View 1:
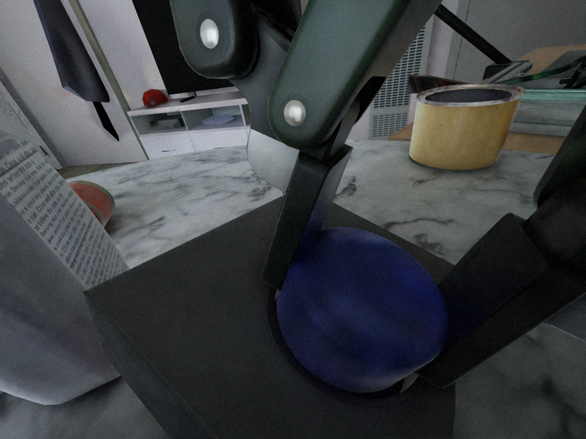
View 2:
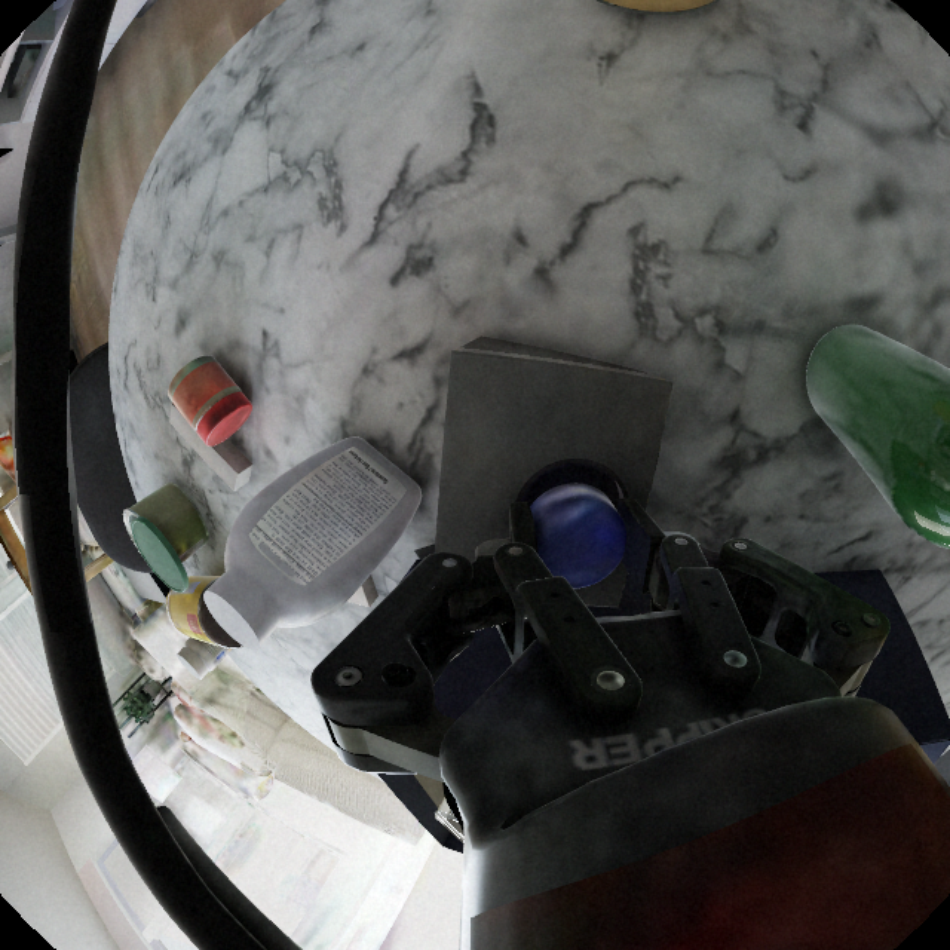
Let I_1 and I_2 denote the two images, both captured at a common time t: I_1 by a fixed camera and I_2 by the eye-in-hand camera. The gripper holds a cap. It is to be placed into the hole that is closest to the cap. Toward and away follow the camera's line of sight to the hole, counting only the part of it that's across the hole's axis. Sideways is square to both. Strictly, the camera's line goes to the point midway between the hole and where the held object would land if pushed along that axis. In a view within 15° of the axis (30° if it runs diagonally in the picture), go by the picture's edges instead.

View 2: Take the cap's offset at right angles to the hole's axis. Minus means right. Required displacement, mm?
-2.4 mm
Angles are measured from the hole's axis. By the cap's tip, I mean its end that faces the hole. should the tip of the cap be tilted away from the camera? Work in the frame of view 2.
yes
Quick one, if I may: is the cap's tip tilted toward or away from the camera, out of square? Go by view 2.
Toward
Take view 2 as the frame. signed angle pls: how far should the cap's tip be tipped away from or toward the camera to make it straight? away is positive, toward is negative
+4°
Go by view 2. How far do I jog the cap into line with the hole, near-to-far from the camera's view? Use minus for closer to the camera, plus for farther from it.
-3.1 mm
